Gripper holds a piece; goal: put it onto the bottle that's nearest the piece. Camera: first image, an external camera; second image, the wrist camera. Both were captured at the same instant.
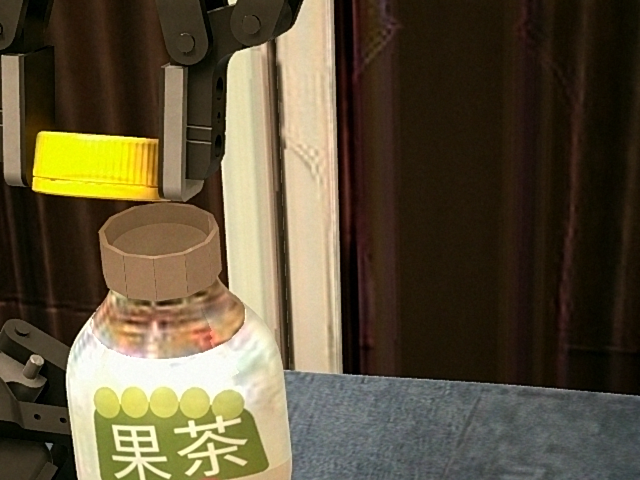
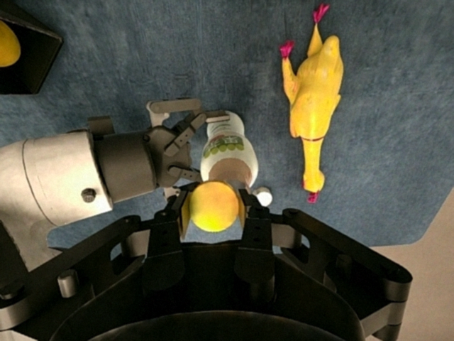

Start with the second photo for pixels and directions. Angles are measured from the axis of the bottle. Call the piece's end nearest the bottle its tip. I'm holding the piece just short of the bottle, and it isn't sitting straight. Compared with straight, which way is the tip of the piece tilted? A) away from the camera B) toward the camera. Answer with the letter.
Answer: A
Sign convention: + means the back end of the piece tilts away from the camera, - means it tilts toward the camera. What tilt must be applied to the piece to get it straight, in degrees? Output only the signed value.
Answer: +26
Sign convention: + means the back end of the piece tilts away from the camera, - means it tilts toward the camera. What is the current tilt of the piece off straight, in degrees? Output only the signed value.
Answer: -26
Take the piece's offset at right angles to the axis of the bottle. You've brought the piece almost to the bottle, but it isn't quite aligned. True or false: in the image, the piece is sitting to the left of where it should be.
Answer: True
